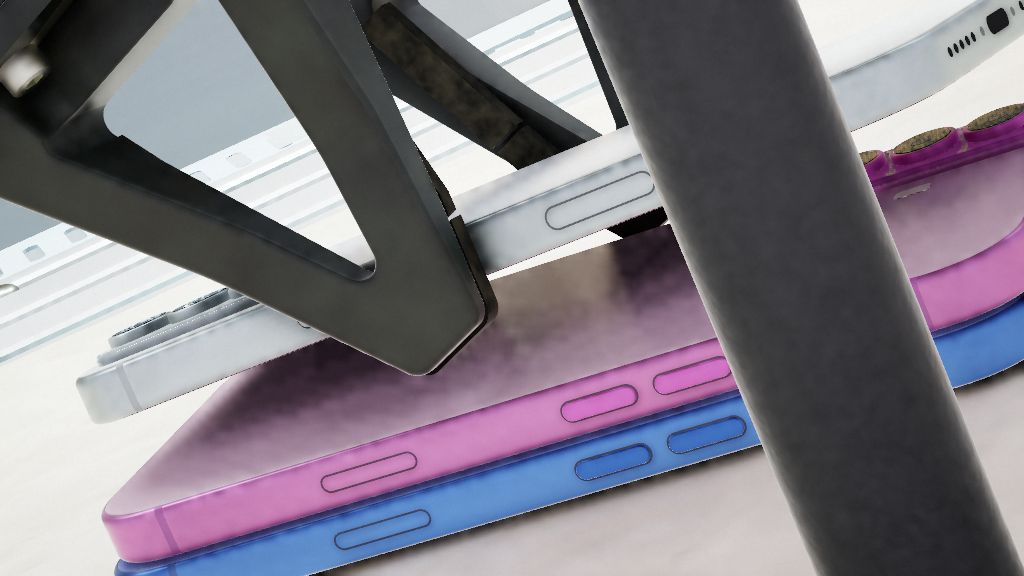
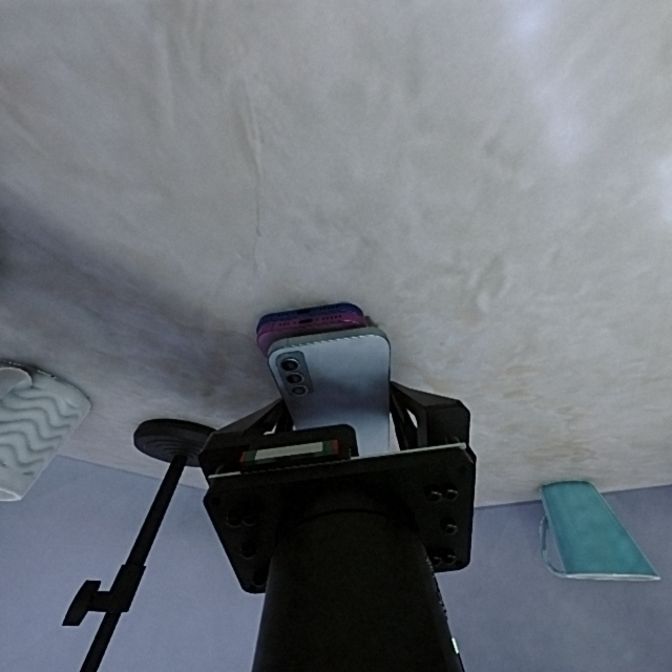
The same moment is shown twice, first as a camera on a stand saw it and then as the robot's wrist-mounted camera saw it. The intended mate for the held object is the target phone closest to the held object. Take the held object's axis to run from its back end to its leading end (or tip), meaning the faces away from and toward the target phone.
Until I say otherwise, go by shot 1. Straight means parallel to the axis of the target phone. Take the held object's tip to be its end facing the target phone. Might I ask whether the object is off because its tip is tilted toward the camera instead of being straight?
Yes
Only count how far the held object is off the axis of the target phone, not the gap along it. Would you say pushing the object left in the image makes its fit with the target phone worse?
No
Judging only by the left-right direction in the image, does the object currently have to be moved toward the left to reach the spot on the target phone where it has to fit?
Yes
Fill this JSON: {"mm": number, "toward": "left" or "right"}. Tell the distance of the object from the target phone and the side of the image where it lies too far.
{"mm": 3, "toward": "right"}
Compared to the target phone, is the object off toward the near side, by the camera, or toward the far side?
Toward the far side, 5 mm.
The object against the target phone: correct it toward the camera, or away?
toward the camera
